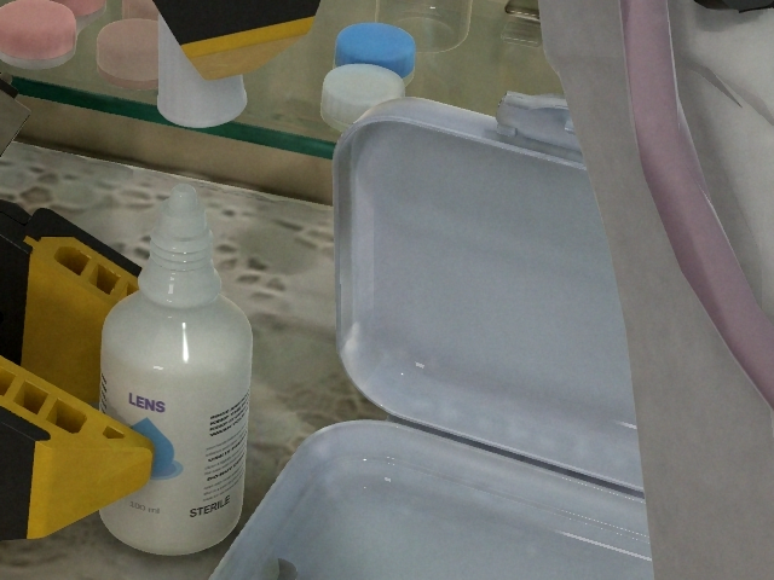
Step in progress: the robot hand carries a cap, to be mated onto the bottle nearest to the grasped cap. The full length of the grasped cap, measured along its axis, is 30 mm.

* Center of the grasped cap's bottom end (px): (202, 103)
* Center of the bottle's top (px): (183, 187)
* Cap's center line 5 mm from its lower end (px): (201, 88)
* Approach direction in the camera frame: [-0.08, 0.83, 0.56]
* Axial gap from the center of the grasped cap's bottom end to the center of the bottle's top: 27.6 mm
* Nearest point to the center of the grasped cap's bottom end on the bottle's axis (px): (186, 103)
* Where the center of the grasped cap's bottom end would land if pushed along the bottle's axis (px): (198, 188)
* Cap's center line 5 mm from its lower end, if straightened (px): (202, 88)

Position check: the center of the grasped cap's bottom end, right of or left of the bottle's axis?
Right

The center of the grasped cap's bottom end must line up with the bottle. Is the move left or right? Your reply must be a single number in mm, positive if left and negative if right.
+4.2

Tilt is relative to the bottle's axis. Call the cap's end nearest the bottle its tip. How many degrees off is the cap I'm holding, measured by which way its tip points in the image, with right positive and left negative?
5°

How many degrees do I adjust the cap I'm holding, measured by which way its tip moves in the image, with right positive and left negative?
-5°

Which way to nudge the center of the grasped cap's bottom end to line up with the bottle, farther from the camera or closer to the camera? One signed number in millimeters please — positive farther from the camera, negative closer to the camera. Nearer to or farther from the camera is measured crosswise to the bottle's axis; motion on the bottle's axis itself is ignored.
-0.1

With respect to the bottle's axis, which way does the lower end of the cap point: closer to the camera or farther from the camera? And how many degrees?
Farther, 3°

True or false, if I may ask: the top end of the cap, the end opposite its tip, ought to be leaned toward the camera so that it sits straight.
False
